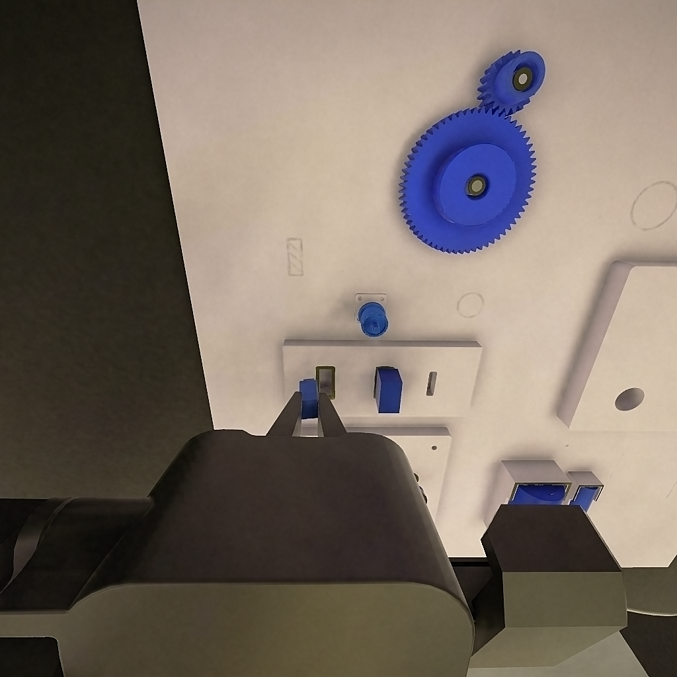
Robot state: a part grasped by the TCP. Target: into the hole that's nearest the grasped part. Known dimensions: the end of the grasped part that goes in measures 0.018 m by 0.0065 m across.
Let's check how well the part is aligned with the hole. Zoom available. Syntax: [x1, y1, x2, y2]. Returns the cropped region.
[280, 350, 380, 450]
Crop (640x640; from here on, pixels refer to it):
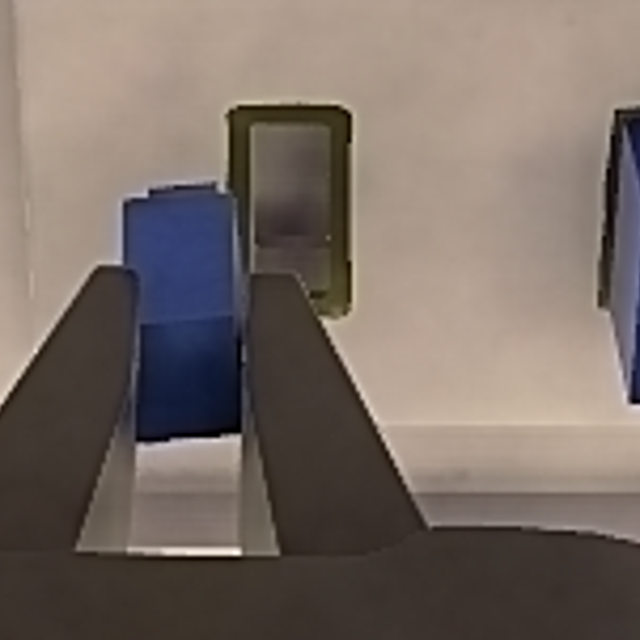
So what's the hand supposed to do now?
Tilt the part's back end 17 degrees to the far side, pivoting on its leading end. Twist it 6 degrees clockwise, as seen from its back end. Shift the part 8 mm right and 2 mm to the near side. Then push it straight in.
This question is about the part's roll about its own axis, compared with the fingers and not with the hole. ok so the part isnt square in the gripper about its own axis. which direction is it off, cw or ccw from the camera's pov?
ccw
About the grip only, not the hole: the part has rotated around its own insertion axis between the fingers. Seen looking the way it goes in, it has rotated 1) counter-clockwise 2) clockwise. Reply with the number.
1
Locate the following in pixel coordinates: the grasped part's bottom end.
[193, 279]
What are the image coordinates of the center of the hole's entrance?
[290, 212]
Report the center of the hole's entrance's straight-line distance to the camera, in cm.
20.1 cm
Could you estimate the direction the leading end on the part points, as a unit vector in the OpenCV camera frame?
[-0.06, -0.13, 0.99]
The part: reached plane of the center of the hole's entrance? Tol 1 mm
no
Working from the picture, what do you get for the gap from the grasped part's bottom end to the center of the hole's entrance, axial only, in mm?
9 mm
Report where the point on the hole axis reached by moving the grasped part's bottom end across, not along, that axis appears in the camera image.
[288, 264]
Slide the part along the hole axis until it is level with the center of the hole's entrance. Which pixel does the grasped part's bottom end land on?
[199, 227]
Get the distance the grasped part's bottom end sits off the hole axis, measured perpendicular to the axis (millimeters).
9 mm
